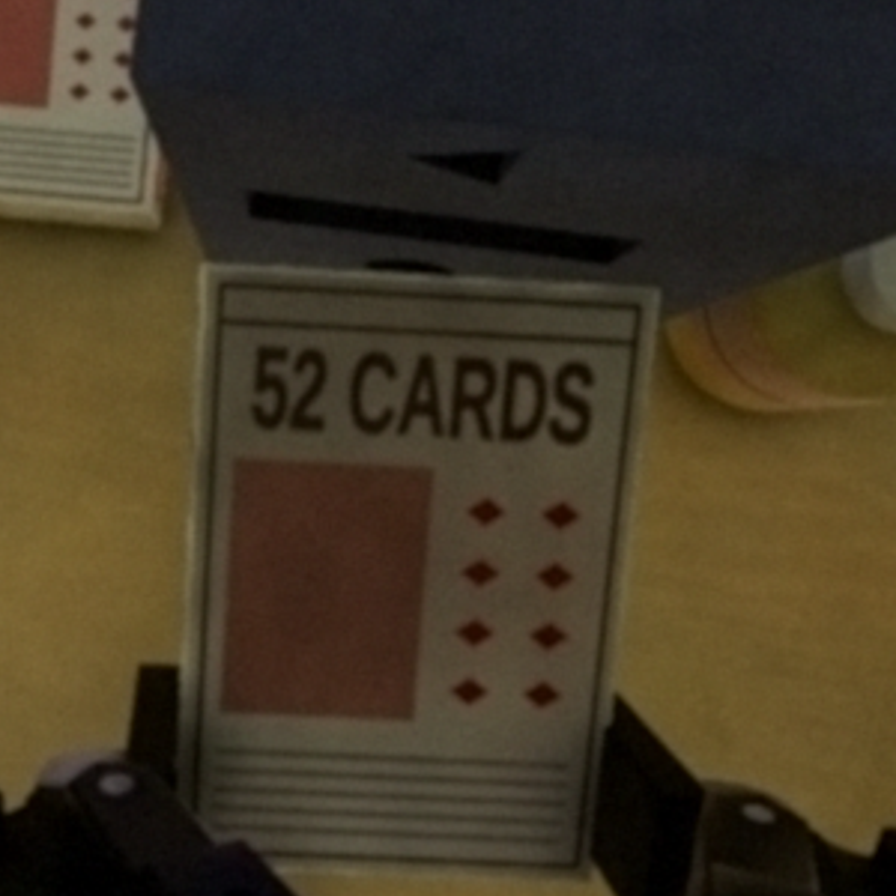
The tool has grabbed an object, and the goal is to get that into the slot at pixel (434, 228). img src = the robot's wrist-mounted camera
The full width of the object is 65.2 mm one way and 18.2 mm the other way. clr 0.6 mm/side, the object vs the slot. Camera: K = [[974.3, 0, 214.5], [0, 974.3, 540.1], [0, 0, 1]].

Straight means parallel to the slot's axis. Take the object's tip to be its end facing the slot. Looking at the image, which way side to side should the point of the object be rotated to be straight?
Right
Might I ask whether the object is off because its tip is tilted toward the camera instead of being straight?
Yes
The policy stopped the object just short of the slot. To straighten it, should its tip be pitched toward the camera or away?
Its tip should be pitched away from the camera.
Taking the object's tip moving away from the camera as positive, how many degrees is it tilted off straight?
-4°
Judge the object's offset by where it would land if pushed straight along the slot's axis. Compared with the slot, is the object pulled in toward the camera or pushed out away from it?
Pulled in
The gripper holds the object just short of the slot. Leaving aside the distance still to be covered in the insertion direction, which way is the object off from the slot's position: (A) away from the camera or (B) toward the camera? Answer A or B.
B
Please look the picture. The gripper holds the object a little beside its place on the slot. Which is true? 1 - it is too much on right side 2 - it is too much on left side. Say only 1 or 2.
2
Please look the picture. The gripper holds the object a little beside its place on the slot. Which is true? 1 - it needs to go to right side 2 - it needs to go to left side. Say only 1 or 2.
1
